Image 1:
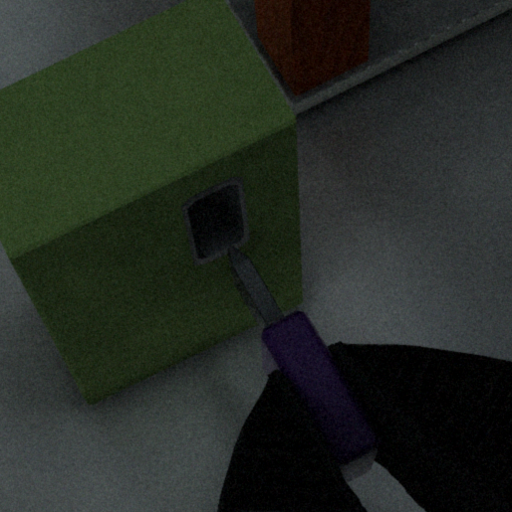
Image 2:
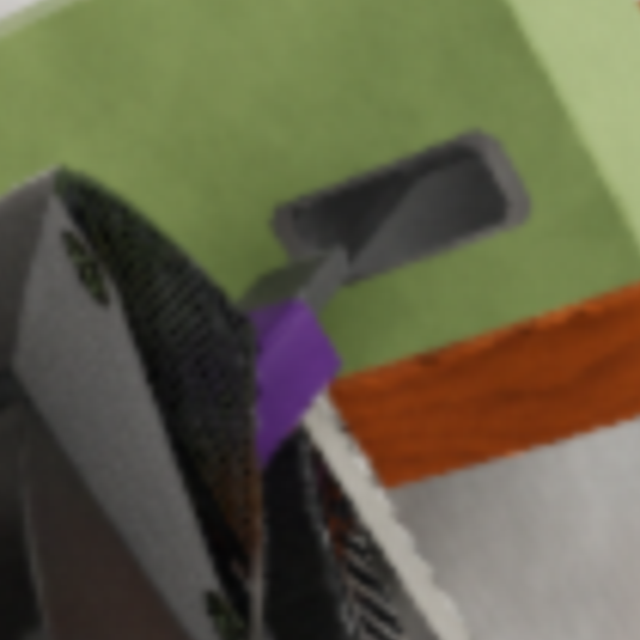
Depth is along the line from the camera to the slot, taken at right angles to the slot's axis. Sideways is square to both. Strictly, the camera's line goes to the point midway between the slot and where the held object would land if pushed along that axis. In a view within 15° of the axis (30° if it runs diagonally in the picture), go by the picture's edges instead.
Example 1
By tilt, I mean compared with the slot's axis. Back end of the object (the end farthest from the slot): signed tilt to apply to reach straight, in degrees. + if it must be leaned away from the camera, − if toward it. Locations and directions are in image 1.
-5°
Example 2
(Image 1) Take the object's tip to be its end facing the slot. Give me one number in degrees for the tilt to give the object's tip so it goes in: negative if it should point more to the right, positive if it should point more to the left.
-2°
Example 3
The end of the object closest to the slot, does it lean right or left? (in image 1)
It leans left.
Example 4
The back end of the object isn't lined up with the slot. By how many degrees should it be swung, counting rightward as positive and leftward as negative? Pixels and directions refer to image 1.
-2°
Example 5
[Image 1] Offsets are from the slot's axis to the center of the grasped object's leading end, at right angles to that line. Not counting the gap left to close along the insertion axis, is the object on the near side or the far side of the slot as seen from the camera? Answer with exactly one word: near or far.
far
